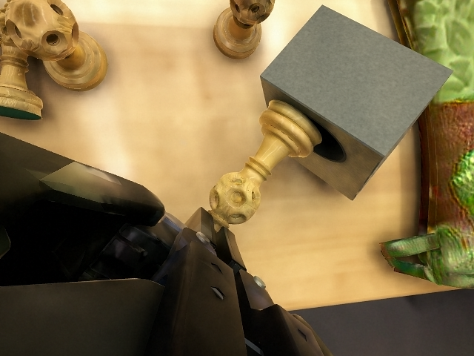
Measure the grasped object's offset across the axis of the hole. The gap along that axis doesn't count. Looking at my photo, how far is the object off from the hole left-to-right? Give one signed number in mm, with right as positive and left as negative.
-10 mm
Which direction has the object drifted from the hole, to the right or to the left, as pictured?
It has drifted to the left.
